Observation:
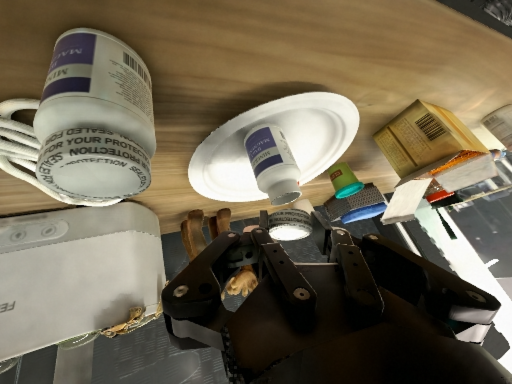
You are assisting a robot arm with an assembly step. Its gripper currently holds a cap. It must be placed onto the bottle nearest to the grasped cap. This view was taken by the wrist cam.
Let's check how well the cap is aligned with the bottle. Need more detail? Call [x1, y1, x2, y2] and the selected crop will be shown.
[210, 160, 310, 260]
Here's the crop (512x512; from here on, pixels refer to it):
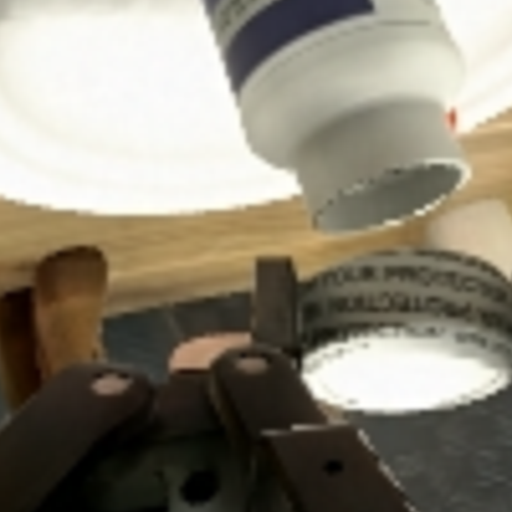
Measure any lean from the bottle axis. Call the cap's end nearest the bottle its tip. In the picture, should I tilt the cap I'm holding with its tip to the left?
Yes
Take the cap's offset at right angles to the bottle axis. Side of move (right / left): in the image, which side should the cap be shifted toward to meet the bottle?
Right
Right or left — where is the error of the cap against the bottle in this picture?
Left
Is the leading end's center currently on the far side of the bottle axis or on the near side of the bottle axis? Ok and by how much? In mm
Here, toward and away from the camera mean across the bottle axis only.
Hard to tell from this view: somewhere between 15.0 mm to the near side and 1.0 mm to the near side. I'd look again from closer, or from another side.
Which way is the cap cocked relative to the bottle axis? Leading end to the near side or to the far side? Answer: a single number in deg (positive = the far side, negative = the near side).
+14
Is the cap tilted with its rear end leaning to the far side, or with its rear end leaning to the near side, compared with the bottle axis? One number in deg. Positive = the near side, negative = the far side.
+14
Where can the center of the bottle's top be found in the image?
(391, 200)
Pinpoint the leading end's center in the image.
(399, 295)
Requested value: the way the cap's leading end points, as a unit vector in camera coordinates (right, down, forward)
[-0.01, -0.83, 0.56]
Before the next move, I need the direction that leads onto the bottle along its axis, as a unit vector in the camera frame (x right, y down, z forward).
[-0.27, -0.88, 0.39]
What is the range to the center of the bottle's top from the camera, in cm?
18.3 cm
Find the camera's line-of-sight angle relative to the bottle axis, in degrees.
72°
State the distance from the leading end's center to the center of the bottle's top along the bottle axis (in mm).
18.7 mm
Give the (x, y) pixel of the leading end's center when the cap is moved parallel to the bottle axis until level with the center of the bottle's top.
(366, 203)
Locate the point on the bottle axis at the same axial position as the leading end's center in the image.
(425, 290)
